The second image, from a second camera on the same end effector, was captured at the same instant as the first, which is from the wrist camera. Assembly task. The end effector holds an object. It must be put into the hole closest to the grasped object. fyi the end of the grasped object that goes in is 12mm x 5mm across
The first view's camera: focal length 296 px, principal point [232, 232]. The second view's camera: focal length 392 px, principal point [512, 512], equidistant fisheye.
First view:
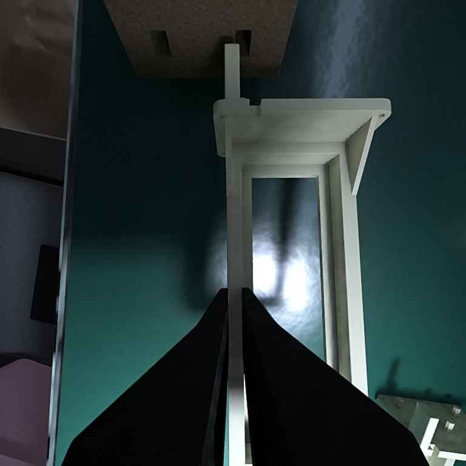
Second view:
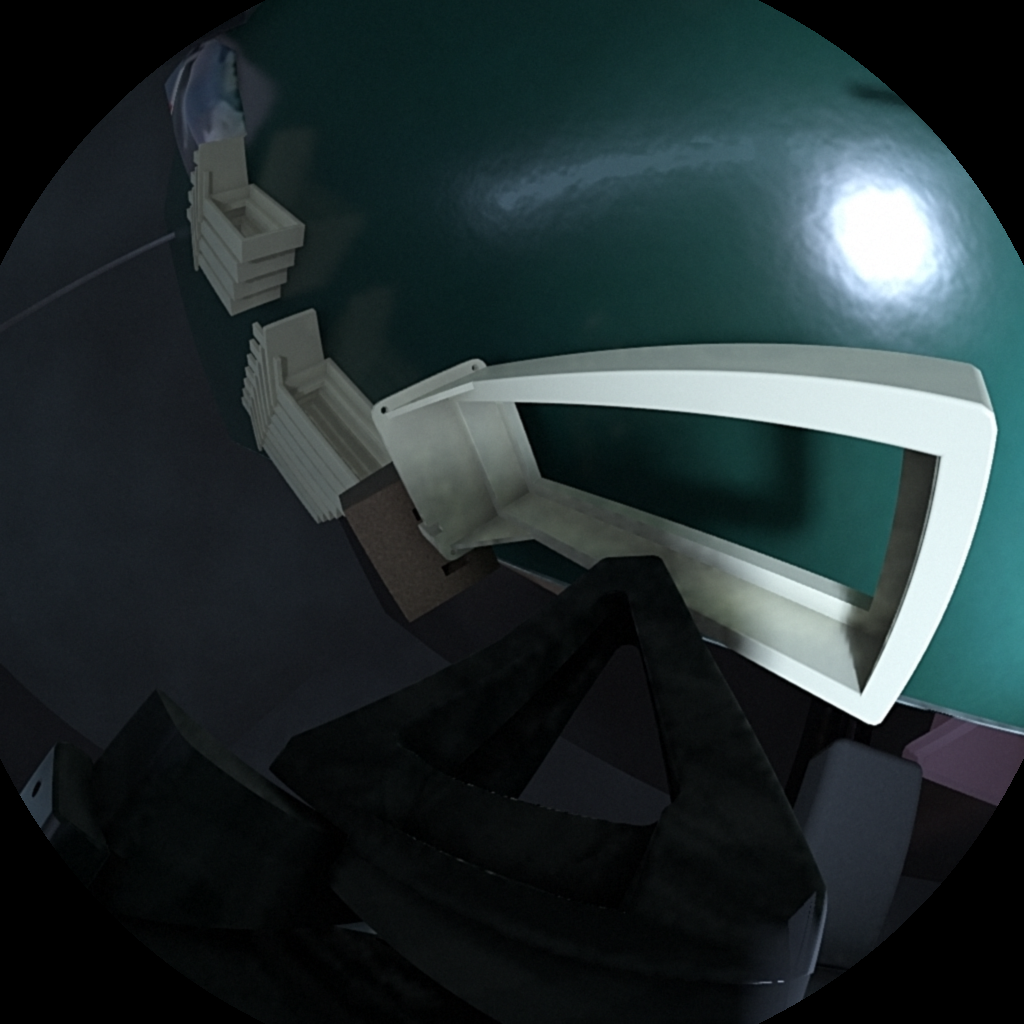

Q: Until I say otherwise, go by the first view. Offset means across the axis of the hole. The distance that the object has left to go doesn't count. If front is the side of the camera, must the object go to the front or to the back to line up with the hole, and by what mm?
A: To the back, 1.8 mm.

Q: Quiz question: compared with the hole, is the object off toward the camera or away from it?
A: Toward it

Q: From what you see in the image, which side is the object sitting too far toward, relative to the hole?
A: The left
